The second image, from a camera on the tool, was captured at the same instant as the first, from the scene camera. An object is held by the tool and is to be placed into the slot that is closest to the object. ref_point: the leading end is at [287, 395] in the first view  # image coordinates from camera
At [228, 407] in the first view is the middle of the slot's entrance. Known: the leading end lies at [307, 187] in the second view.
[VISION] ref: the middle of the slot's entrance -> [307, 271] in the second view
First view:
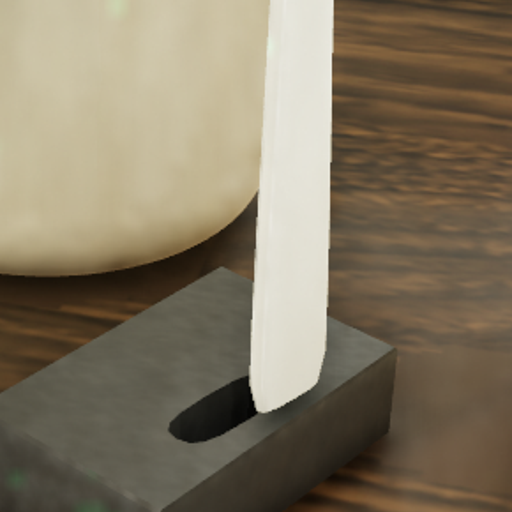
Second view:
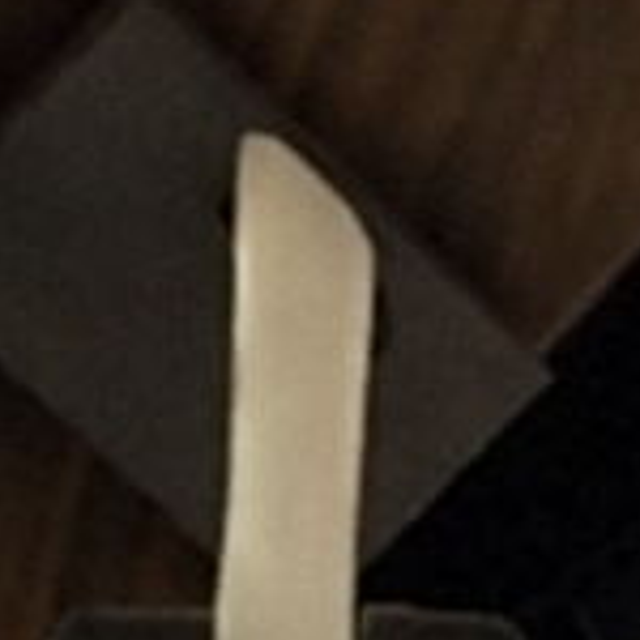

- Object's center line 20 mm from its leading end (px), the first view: [292, 259]
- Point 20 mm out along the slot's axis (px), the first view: [235, 279]
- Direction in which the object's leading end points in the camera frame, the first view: [-0.04, 0.91, 0.41]
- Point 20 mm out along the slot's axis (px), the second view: [328, 323]
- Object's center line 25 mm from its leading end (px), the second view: [304, 251]
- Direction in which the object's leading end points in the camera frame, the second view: [0.07, -0.21, 0.97]
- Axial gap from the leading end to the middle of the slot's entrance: 1.8 mm
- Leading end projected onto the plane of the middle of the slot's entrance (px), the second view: [305, 183]
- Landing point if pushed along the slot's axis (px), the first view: [286, 405]
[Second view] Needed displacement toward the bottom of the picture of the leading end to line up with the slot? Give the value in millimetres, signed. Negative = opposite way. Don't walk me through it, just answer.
7.8
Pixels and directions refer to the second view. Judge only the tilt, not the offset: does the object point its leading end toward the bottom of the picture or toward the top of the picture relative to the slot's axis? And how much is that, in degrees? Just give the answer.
Up, 1°
